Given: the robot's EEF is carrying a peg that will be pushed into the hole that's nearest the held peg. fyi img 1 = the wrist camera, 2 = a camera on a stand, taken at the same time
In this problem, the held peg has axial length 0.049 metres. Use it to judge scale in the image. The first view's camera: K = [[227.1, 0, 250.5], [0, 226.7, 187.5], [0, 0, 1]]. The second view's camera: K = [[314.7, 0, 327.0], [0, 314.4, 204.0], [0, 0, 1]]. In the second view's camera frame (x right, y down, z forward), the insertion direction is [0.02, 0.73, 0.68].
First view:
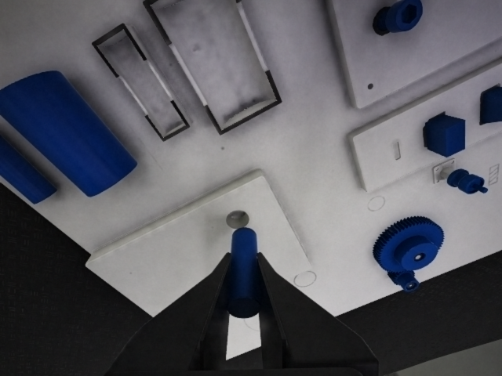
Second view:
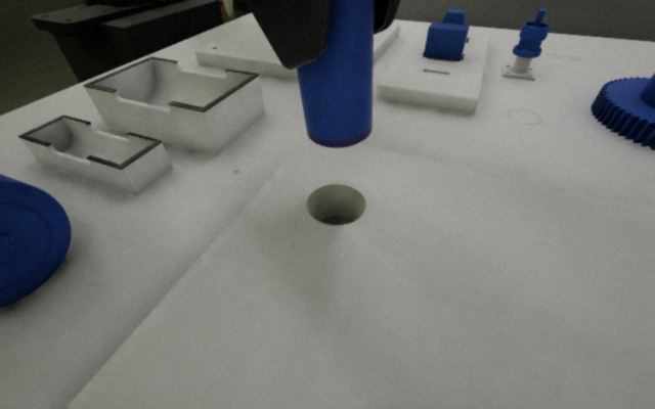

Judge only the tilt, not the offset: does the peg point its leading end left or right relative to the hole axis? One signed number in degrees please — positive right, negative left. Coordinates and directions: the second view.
+4.1
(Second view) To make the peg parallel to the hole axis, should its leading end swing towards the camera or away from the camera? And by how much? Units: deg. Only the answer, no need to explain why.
Towards, 3.4°
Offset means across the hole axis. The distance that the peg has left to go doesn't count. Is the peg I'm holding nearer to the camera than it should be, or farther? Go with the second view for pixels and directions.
It's farther than it should be.
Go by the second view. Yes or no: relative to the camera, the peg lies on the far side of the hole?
Yes
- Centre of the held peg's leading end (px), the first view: (244, 236)
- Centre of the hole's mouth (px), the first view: (237, 220)
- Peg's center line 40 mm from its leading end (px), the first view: (244, 290)
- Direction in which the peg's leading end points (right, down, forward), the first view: [-0.03, -0.48, 0.88]
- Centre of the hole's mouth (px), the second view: (336, 203)
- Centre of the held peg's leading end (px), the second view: (339, 129)
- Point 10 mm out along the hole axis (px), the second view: (336, 175)
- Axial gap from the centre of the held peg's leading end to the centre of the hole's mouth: 21.4 mm
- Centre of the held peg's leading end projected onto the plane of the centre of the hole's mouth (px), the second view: (338, 194)
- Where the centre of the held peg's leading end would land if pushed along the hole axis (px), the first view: (241, 217)
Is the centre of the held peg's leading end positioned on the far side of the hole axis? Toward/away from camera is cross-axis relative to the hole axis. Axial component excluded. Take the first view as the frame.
No
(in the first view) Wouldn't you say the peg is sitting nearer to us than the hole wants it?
Yes
